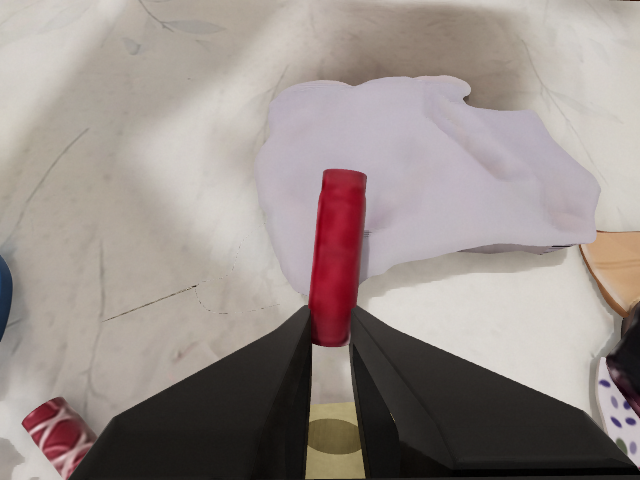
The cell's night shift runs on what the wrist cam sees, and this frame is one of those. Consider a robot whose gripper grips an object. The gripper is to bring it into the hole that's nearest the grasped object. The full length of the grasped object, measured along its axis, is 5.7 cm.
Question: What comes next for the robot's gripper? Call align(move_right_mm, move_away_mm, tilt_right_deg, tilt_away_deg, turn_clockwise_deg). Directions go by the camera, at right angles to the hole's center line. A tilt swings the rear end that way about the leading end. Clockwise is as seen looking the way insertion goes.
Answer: align(5.0, 1.9, 0, 3, 0)

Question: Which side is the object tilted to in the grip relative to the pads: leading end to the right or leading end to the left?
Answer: Left
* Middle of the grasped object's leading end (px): (328, 340)
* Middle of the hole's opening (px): (333, 434)
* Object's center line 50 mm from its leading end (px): (343, 194)
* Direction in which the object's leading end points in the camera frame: [-0.10, 1.00, 0.02]
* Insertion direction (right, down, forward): [-0.10, 0.99, -0.04]
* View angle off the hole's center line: 60°
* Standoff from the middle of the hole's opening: 31.9 mm
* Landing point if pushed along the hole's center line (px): (318, 435)
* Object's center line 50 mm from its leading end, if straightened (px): (343, 195)
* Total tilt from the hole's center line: 3°
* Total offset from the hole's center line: 5.3 mm
